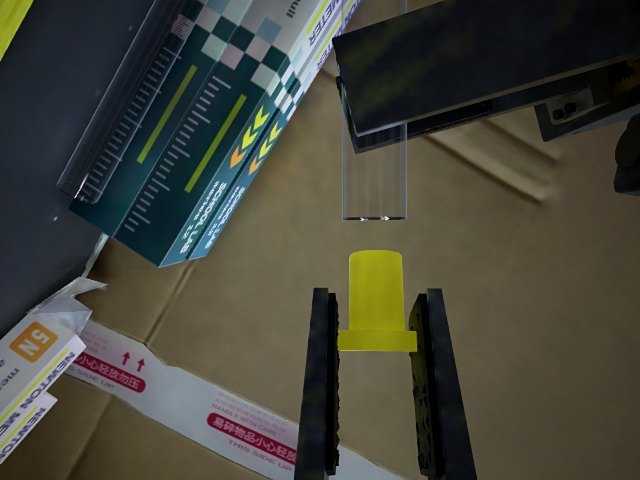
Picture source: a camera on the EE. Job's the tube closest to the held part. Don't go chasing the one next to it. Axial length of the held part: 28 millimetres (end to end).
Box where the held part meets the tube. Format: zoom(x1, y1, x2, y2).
zoom(270, 170, 480, 380)
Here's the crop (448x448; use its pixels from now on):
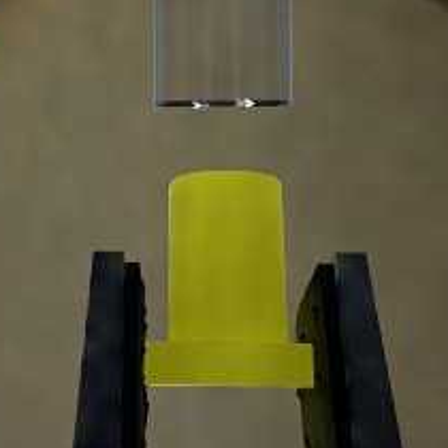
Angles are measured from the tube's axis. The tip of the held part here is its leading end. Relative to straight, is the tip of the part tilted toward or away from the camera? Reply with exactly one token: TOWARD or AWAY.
AWAY
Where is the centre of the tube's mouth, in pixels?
(222, 106)
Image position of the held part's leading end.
(224, 182)
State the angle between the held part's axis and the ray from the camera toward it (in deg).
77 degrees
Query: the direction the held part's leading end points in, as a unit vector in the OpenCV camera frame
[0.01, -0.97, 0.26]
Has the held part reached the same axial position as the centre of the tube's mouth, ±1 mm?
no
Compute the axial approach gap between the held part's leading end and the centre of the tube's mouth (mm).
10.9 mm
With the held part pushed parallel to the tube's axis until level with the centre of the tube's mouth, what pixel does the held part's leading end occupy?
(224, 106)
